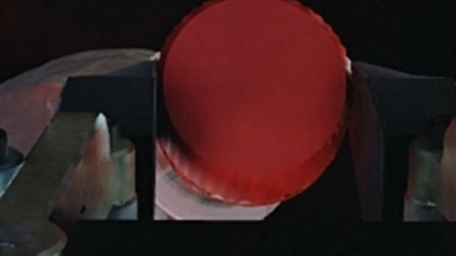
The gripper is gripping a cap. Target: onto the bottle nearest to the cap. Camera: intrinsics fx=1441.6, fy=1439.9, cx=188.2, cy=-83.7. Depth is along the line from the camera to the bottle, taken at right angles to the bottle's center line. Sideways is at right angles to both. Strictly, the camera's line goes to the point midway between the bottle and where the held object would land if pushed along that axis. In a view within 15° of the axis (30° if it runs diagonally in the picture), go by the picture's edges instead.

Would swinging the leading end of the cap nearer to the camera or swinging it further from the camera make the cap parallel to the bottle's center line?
Nearer
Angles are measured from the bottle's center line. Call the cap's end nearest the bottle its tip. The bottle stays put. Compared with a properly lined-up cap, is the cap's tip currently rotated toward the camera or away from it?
The tip is rotated 23° away from the camera.
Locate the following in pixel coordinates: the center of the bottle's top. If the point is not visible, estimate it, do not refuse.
[213, 132]
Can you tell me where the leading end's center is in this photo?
[248, 111]
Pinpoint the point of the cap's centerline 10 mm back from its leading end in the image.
[251, 95]
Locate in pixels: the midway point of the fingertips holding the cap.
[247, 78]
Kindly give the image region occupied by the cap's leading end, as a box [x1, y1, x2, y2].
[152, 19, 343, 207]
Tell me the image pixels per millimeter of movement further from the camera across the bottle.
5.1
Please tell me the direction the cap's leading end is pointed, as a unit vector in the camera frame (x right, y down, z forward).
[-0.02, 0.36, 0.93]
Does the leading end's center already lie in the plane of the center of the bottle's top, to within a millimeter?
No
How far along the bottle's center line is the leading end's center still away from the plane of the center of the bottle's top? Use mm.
12.3 mm
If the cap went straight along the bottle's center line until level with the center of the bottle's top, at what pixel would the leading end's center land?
[214, 133]
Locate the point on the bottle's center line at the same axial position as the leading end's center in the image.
[247, 109]
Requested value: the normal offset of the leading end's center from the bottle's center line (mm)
0.3 mm
